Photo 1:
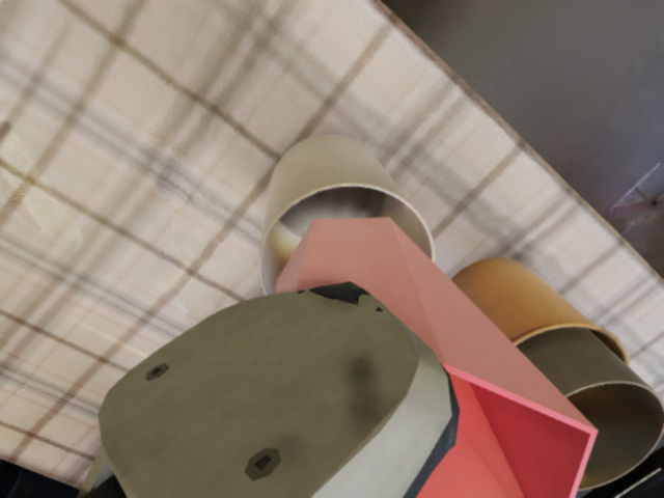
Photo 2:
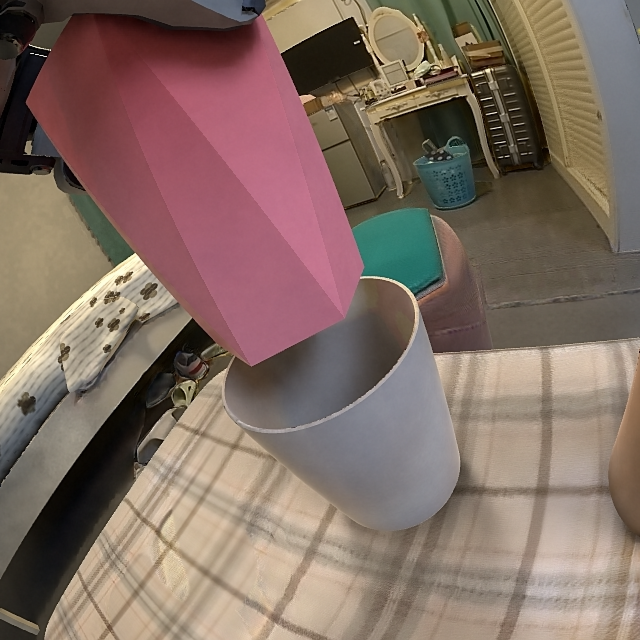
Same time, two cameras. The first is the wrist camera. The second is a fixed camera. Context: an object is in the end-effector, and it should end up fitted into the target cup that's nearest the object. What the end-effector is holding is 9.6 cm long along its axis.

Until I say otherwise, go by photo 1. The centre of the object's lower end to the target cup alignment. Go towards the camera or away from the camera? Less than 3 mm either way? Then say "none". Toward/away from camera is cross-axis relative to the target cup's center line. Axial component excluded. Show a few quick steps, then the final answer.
Photo 1: leading end at (349, 276), target cup at (347, 267)
Photo 2: leading end at (288, 306), target cup at (311, 341)
Let g be the gap along the axis, d the offset away from photo 1's camera, and s the offset to the right in photo 1
s ≈ 0.0 mm
In photo 1 it looks 3.5 mm out along the axis: 0.5 g + 0.86 d = 3.5
In photo 2 it looks 13.5 mm out along the axis: 0.85 g - 0.53 d + 0.06 s = 13.5
Solving: g = 13.5 mm, d = -3.8 mm
Answer: away

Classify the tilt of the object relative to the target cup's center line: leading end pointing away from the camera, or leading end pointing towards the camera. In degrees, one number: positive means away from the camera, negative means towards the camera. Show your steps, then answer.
If it were straight, the object would be seen about 31° from end-on
It's seen about 30° from end-on
Its rear end leans 31 - 30 = 1° towards the camera, so its leading end points away from the camera
Answer: +1

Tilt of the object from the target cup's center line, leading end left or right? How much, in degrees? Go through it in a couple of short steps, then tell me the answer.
Leading end at (349, 276)
10 mm back along its center line: (353, 289)
If it were straight, that would be at (353, 290)
The difference has a component of 0.6 px right
At about 2.76 px/mm, that's 0.6 / 2.76 = 0.2 mm
Its rear end leans asin(0.2 / 10) = 1° that way, so its leading end points left
Answer: left, 1°

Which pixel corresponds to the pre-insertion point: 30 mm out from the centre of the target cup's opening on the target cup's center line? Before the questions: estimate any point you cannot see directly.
(358, 309)

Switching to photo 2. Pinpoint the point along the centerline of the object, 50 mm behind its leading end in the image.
(208, 167)

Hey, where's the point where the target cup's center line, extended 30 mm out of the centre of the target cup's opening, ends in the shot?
(265, 266)

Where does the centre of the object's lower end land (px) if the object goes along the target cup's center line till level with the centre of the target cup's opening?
(307, 336)

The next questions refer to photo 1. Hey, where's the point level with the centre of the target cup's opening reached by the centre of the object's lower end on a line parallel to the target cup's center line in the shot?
(345, 259)

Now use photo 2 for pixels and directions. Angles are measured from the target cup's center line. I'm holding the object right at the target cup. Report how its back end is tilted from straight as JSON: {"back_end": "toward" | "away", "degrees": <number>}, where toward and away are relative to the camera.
{"back_end": "away", "degrees": 2}

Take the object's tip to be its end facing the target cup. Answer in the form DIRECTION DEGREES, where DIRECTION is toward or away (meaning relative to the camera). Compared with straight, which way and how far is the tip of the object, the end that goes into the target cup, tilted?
toward 2

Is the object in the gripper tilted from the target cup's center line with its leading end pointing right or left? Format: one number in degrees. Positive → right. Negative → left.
-1
